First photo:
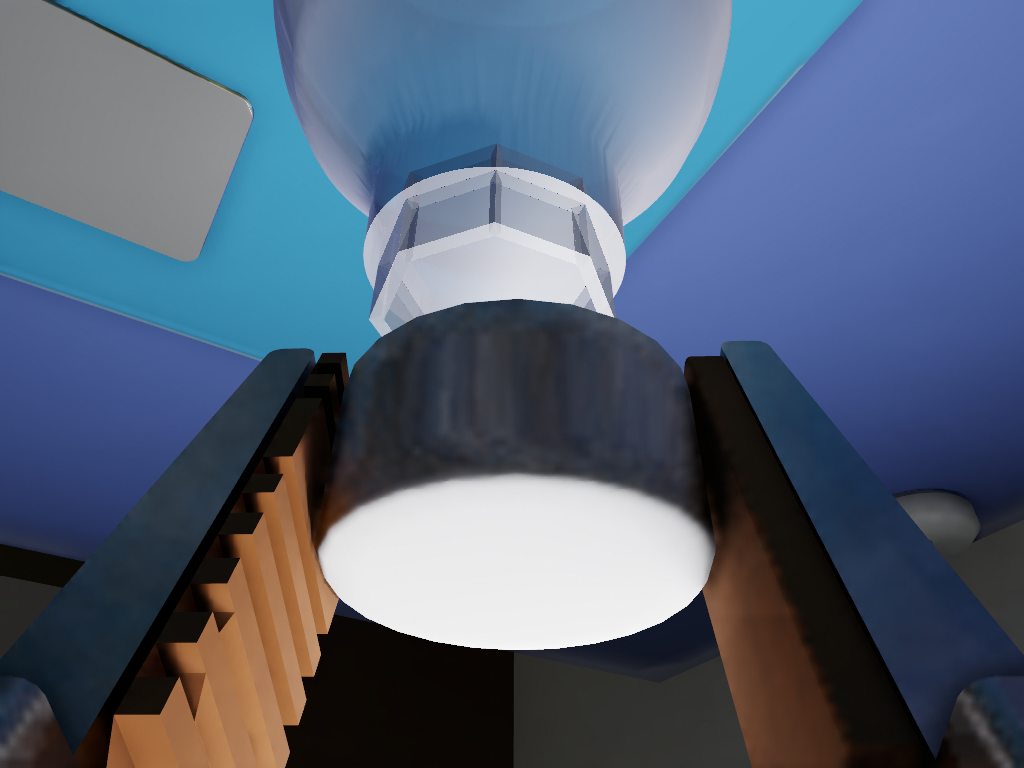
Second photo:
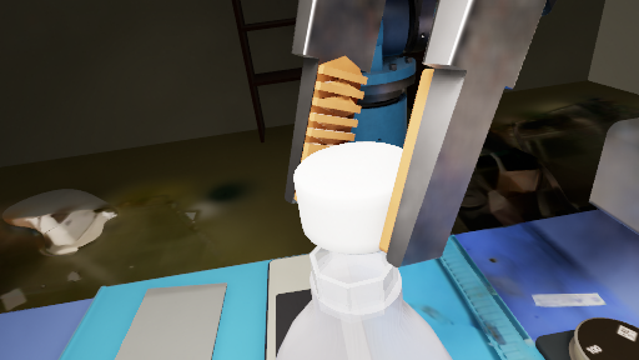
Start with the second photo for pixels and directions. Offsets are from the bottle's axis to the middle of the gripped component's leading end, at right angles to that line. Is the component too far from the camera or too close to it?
Too close to the camera, by 0.8 mm.
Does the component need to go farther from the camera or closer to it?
Farther from the camera, by 0.8 mm.
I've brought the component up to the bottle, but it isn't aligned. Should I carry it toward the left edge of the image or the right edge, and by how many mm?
The left edge, 2.7 mm
